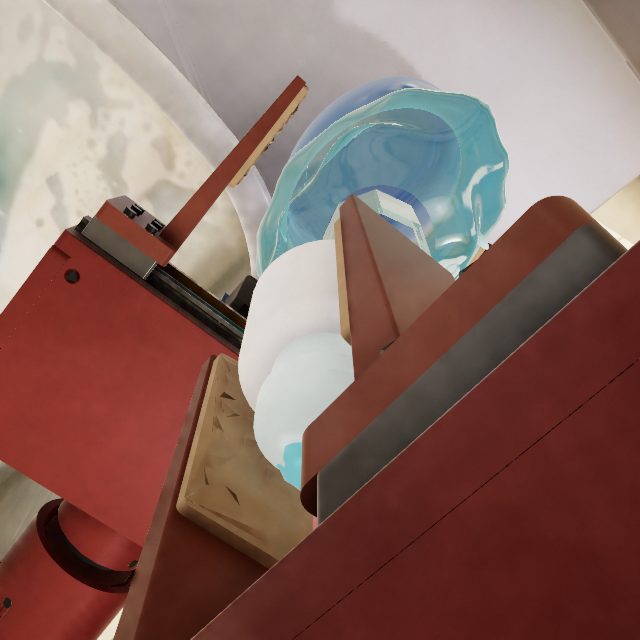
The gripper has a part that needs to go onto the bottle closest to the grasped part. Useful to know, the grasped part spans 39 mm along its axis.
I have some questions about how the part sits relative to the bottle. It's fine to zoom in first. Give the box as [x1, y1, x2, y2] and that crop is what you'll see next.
[230, 110, 580, 460]
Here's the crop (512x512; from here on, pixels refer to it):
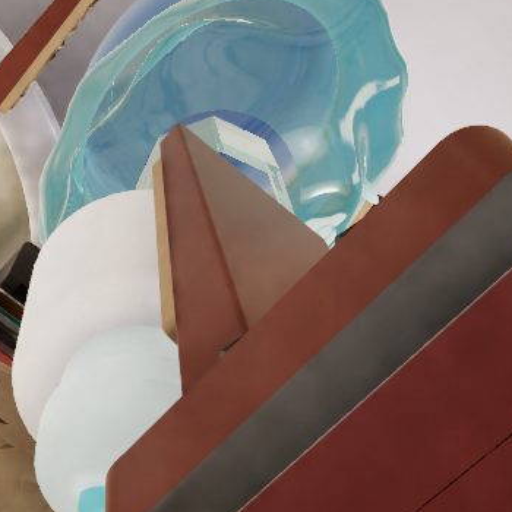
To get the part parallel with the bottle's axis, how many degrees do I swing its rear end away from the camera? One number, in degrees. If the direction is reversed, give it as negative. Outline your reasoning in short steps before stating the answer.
If it were straight, the part would be seen about 22° from end-on
It's seen about 27° from end-on
Its rear end leans 27 - 22 = 5° farther from the camera, so its leading end points closer to the camera
Answer: -5
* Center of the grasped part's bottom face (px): (148, 301)
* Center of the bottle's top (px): (216, 223)
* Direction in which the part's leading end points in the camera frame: [0.01, -0.47, 0.88]
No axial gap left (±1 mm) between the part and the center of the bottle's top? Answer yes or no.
No
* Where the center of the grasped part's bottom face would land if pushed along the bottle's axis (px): (149, 234)
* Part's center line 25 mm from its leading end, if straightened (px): (147, 389)
